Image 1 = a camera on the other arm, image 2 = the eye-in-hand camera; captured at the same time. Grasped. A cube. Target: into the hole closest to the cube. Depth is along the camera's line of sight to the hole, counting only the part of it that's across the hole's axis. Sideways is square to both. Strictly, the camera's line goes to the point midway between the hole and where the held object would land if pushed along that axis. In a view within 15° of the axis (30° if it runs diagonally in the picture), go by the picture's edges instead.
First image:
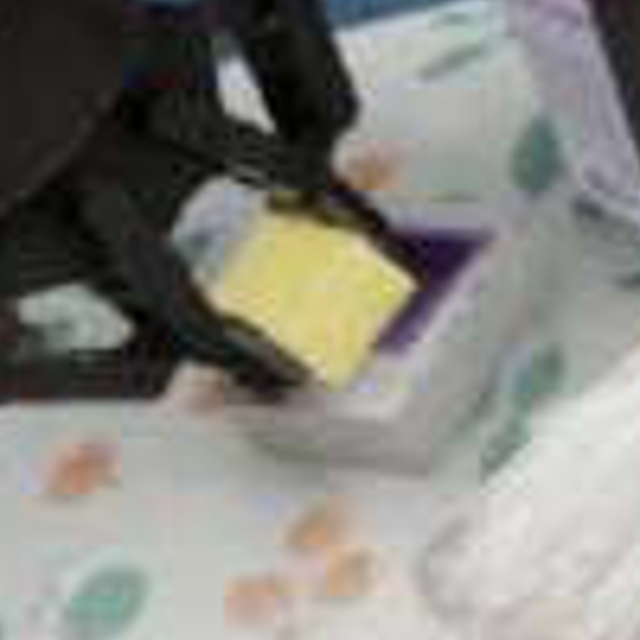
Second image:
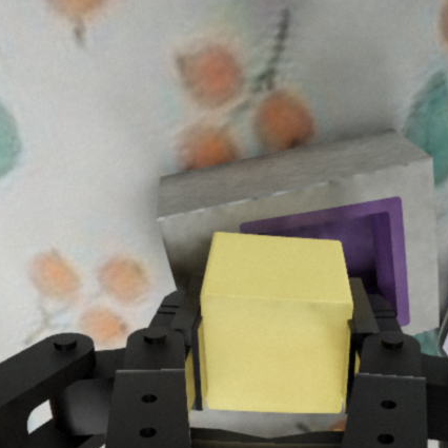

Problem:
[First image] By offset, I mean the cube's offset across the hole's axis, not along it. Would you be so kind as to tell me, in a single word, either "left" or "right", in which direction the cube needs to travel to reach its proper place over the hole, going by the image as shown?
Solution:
right
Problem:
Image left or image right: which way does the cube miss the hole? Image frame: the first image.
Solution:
Image left
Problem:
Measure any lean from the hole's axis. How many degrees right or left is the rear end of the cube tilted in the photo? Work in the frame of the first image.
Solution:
10° left.
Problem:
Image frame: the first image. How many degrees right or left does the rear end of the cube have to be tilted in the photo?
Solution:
10° right.
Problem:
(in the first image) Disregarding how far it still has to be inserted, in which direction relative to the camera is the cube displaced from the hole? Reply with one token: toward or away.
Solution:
toward
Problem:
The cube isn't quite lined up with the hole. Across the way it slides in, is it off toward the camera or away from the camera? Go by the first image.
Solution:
toward
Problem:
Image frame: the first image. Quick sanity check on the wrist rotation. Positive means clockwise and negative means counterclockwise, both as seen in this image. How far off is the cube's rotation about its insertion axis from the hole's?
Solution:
10°
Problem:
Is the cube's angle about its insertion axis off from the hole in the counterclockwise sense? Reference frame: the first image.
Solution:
No.
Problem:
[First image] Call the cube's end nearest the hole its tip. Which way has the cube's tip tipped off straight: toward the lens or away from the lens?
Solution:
Away from the lens, by 4°.
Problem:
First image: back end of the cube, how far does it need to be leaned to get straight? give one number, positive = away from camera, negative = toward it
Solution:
+4°
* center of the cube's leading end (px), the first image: [335, 321]
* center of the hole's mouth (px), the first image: [381, 285]
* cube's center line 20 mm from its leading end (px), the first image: [299, 293]
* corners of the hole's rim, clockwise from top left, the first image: [359, 230], [477, 241], [405, 343], [288, 331]
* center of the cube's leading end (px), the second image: [277, 290]
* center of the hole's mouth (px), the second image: [332, 280]
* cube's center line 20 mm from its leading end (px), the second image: [275, 329]
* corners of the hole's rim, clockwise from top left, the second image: [256, 235], [388, 204], [397, 316], [280, 347]
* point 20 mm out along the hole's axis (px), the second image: [350, 315]
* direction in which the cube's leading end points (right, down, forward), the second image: [-0.01, -0.29, 0.96]
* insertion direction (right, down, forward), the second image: [-0.19, -0.31, 0.93]
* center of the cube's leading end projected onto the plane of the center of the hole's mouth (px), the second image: [275, 283]
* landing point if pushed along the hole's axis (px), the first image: [340, 329]
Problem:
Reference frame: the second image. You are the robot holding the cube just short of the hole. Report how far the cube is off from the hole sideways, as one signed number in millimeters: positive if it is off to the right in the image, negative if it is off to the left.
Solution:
-16.6 mm
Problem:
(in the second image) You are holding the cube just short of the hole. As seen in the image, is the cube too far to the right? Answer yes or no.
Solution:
No
